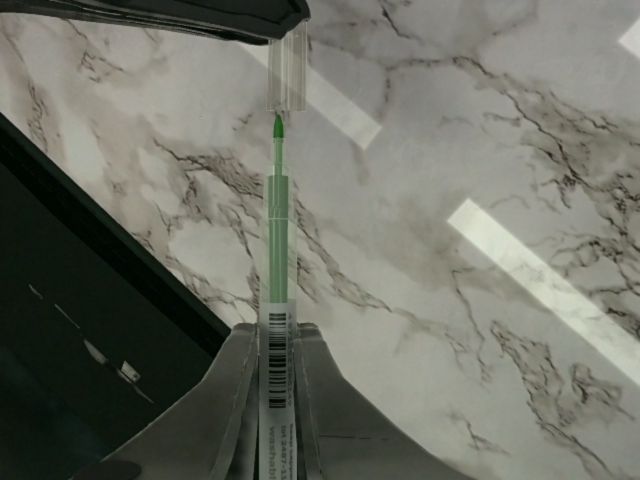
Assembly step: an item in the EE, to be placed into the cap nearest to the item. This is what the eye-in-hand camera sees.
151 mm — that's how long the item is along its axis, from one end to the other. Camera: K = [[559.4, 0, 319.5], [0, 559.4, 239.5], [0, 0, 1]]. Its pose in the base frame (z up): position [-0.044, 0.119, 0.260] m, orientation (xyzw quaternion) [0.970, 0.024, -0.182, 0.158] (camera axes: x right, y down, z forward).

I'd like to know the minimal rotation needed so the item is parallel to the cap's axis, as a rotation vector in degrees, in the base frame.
[9, -1, -5]
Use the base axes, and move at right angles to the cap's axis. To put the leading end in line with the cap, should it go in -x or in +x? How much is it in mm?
0 mm
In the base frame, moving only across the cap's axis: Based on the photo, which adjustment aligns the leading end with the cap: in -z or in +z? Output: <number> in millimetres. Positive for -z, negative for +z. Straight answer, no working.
4
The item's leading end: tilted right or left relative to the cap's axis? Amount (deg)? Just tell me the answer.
left, 1°
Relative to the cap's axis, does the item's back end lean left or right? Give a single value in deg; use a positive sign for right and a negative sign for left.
1
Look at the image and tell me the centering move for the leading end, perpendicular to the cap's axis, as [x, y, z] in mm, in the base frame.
[0.4, -0.5, -4.0]
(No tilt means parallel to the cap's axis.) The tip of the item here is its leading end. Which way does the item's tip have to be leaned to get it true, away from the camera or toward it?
Toward
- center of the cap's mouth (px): (286, 110)
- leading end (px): (278, 114)
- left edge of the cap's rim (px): (270, 110)
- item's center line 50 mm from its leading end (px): (278, 306)
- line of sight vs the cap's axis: 89°
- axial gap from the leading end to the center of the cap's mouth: 1 mm
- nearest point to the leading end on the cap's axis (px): (286, 114)
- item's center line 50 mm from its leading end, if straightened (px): (276, 298)
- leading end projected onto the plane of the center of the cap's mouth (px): (278, 110)
